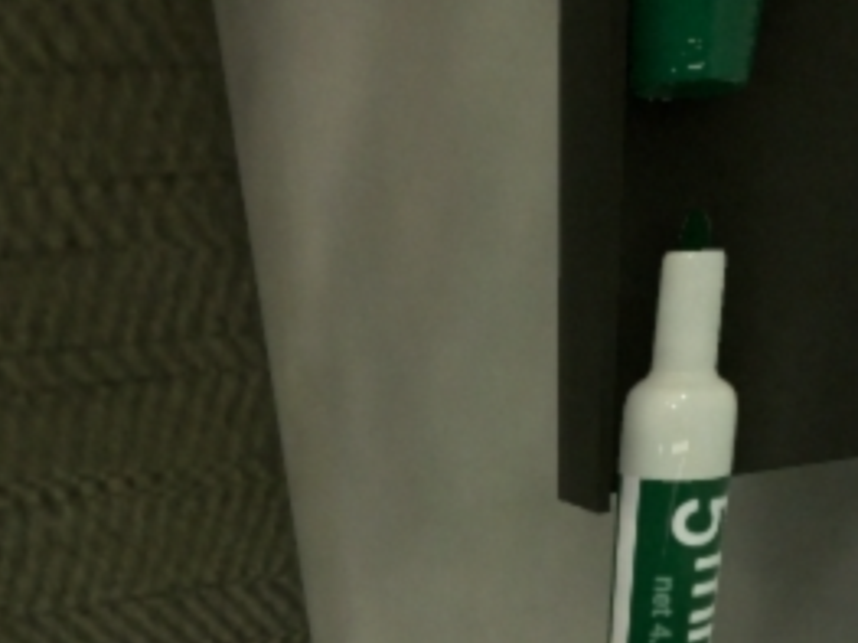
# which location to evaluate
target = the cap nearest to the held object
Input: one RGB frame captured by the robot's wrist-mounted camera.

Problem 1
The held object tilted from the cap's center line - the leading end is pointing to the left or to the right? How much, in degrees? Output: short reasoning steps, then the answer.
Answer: Leading end at [698, 210]
50 mm back along its center line: [665, 564]
If it were straight, that would be at [662, 561]
The difference has a component of 3.0 px to the right
At about 6.06 px/mm, that's 3.0 / 6.06 = 0.5 mm
Its rear end leans asin(0.5 / 50) = 1° that way, so its leading end points to the left
Answer: 1 deg left
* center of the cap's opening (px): [688, 89]
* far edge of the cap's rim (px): [688, 97]
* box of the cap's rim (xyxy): [638, 80, 740, 98]
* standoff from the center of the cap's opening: 13.9 mm
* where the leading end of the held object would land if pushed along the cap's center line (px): [711, 84]
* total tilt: 2 deg
